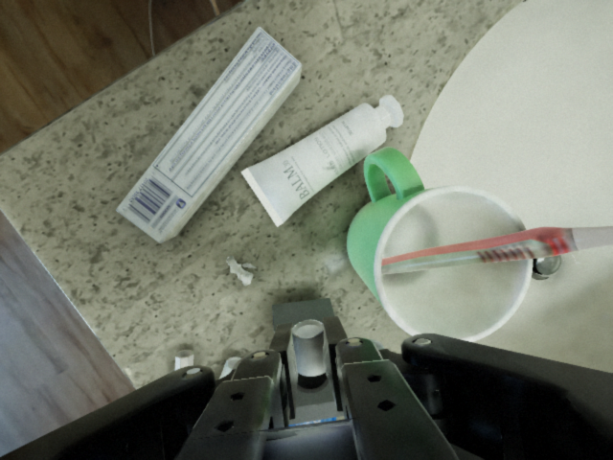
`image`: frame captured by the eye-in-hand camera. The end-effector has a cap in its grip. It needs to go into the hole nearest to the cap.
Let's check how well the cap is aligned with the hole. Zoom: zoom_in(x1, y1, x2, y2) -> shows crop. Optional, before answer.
zoom_in(220, 280, 400, 460)
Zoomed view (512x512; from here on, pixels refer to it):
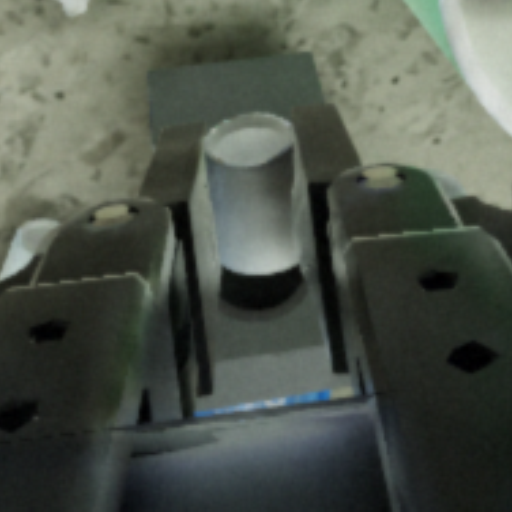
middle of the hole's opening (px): (254, 255)
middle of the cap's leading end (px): (264, 237)
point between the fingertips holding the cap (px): (257, 177)
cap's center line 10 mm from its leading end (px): (256, 181)
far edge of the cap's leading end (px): (269, 201)
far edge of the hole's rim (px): (256, 205)
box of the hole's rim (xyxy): [202, 206, 306, 310]
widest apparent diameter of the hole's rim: 105 px
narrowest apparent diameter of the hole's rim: 103 px
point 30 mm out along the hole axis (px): (256, 172)
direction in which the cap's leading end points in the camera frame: [0.14, 0.97, 0.22]
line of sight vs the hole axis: 25°
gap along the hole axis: 33.2 mm
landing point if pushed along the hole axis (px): (261, 326)
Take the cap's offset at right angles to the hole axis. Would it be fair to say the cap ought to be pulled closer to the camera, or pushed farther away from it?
pushed
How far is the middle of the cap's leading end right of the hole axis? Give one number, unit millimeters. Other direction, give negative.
1.7
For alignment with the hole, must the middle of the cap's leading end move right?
no
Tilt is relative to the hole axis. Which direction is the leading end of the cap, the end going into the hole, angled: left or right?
right
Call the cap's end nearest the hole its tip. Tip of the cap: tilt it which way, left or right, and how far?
9° to the left
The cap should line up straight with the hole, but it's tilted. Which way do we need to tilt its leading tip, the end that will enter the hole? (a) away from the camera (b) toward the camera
a
